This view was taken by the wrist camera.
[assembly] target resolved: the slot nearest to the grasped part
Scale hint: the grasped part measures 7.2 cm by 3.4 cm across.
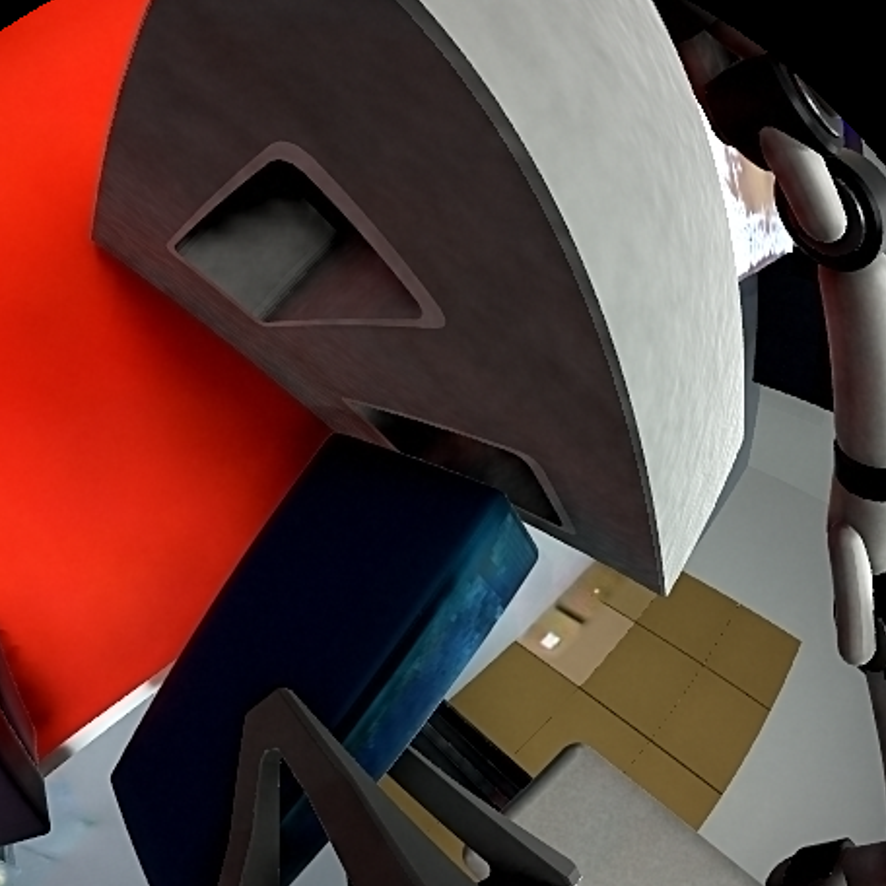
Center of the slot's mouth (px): (448, 456)
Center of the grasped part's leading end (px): (431, 481)
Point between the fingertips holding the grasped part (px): (313, 713)
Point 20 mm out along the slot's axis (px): (410, 510)
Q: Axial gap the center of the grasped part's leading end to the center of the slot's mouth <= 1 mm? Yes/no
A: No
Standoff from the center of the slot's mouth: 0.0095 m
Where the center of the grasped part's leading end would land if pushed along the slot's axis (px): (449, 456)
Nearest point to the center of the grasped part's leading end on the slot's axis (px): (430, 481)
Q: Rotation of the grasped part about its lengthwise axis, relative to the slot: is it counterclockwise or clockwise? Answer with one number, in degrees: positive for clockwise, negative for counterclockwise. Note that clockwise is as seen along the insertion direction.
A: 1
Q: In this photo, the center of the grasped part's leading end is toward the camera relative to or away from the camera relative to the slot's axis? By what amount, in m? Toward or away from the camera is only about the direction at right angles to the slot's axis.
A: Unclear from this view: somewhere between 0.0070 m toward and 0.0030 m away. I'd look again from closer, or from another side.
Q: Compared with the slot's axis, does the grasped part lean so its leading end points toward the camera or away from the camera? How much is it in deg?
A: 3° away
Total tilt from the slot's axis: 3°
